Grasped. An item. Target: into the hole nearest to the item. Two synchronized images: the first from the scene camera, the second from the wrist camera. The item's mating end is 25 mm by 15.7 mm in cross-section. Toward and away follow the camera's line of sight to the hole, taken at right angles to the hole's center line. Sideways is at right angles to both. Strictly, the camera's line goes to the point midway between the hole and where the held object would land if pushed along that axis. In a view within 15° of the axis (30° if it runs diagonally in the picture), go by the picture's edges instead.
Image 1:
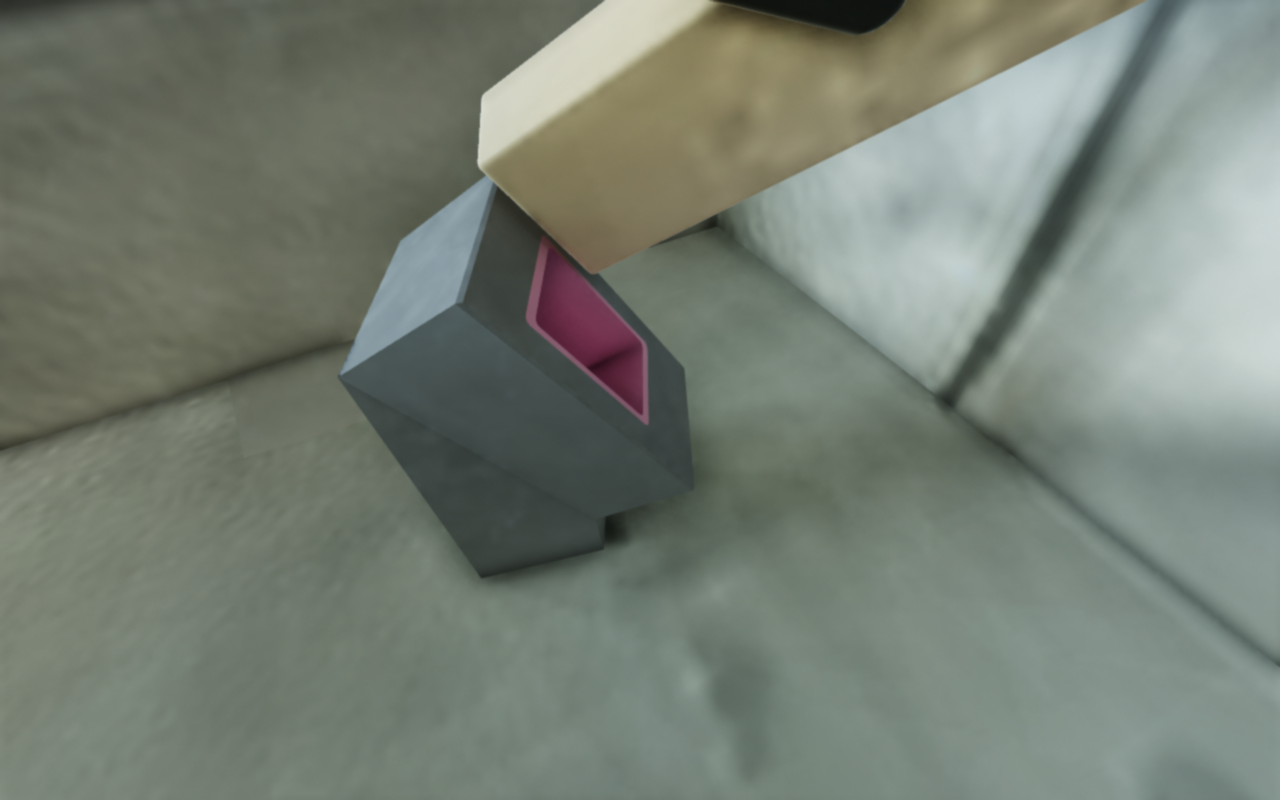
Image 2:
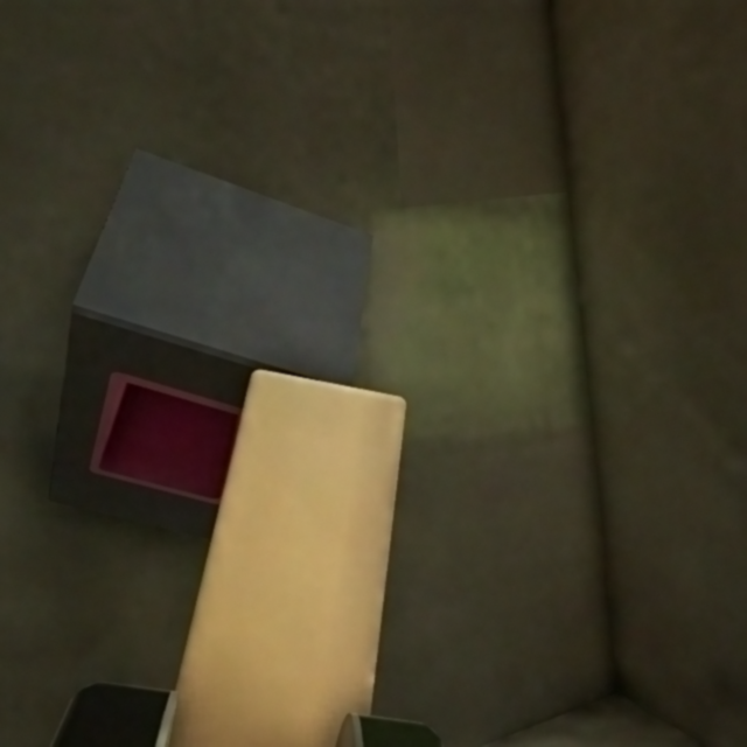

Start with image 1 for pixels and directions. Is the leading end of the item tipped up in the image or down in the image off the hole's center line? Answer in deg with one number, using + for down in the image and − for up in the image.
-1
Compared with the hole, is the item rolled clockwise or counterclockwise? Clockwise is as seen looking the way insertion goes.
Counterclockwise
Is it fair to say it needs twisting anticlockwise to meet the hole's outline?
No
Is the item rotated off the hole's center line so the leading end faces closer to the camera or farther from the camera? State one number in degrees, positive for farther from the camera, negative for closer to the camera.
-2
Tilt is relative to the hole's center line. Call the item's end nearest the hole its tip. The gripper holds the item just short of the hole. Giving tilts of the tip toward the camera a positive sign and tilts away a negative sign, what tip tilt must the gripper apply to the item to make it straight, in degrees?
-2°
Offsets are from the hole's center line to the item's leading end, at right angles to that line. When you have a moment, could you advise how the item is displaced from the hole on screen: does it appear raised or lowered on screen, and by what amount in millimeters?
Raised, 22.1 mm
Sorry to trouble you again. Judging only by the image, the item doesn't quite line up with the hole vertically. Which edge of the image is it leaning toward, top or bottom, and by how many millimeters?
Top, 22.1 mm
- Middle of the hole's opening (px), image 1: (598, 335)
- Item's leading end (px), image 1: (540, 194)
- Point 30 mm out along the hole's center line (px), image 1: (778, 245)
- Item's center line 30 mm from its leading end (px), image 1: (727, 73)
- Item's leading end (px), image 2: (314, 432)
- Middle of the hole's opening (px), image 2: (175, 448)
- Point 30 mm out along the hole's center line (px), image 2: (105, 701)
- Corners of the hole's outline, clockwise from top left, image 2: (120, 380), (267, 422), (218, 500), (97, 469)
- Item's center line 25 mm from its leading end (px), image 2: (278, 672)
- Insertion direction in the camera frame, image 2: [0.10, -0.83, 0.55]
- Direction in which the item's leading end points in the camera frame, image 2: [0.10, -0.86, 0.51]
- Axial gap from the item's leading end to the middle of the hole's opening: 2.4 mm
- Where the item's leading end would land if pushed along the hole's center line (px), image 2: (317, 414)
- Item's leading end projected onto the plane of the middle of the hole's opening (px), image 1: (528, 202)
